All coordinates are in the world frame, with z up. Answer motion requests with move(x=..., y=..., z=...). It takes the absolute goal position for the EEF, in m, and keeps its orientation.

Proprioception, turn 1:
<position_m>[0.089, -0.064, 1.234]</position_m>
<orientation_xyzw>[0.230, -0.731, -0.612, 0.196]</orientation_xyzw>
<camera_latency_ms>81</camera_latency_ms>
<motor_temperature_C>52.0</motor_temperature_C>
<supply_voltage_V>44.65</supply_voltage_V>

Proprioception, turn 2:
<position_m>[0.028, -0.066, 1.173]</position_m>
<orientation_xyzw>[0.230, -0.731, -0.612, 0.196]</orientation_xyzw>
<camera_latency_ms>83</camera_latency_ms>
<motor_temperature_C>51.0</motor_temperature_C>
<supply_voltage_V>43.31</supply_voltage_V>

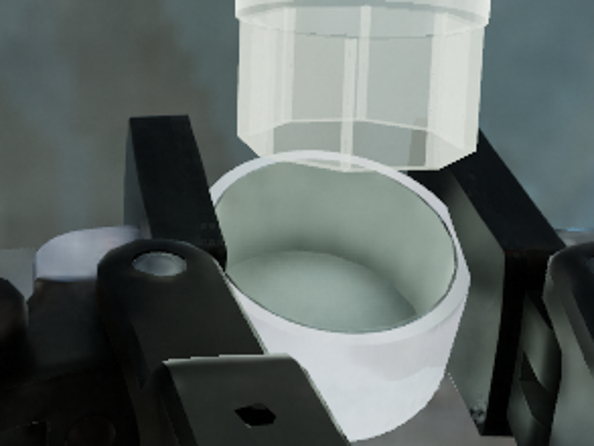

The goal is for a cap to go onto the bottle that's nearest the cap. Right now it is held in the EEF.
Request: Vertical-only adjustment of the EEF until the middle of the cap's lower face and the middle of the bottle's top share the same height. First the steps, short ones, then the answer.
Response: Now at [0.028, -0.066, 1.173]
Move by [0.000, 0.000, -0.011]
x: 0.028 + 0.000 = 0.028
y: -0.066 + 0.000 = -0.066
z: 1.173 - 0.011 = 1.162
=> move(x=0.028, y=-0.066, z=1.162)
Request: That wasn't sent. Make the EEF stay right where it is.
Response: move(x=0.028, y=-0.066, z=1.173)
